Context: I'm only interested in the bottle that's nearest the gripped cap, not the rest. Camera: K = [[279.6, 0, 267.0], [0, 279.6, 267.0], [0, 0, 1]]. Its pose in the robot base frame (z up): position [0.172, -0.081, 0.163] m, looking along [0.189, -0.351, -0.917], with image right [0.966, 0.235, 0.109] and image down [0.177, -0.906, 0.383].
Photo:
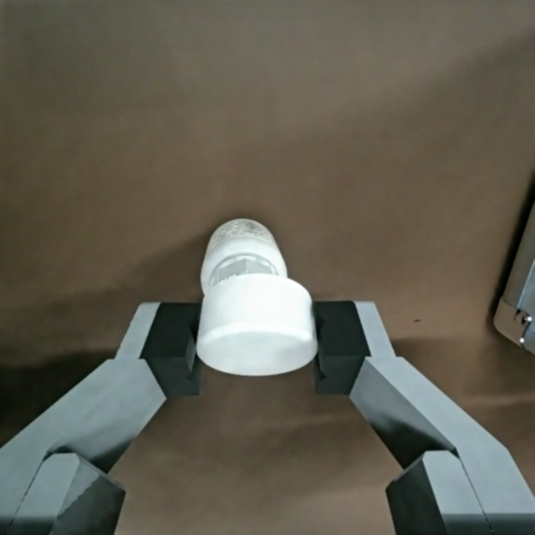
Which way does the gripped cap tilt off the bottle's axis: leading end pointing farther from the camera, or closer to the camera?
Closer
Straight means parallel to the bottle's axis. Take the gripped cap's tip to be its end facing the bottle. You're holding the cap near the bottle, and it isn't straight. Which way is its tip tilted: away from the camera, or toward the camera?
toward
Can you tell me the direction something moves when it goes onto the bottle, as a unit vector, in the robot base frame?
[0.00, 0.00, -1.00]
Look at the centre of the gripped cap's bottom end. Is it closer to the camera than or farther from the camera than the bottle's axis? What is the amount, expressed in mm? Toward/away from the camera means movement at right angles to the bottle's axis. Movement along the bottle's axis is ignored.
Closer, 6.2 mm
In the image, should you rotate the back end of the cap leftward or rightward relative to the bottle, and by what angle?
Rightward, 6°
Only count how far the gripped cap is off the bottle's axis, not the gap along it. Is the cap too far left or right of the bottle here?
right
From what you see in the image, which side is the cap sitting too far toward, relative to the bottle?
The right
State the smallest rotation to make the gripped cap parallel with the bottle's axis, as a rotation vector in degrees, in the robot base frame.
[-28, -2, 0]
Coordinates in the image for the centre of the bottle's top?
(246, 305)
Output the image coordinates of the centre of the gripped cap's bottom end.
(257, 305)
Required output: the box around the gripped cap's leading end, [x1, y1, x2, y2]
[202, 272, 311, 330]
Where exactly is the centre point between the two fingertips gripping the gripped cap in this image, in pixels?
(258, 312)
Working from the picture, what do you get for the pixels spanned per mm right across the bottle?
3.1
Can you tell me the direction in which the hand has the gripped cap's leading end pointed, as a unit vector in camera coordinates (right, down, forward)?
[-0.02, -0.77, 0.64]
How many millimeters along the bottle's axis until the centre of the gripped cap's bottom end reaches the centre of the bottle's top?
11.7 mm
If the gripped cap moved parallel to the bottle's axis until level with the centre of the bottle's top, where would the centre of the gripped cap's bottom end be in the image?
(254, 287)
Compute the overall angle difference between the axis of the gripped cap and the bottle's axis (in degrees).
28°
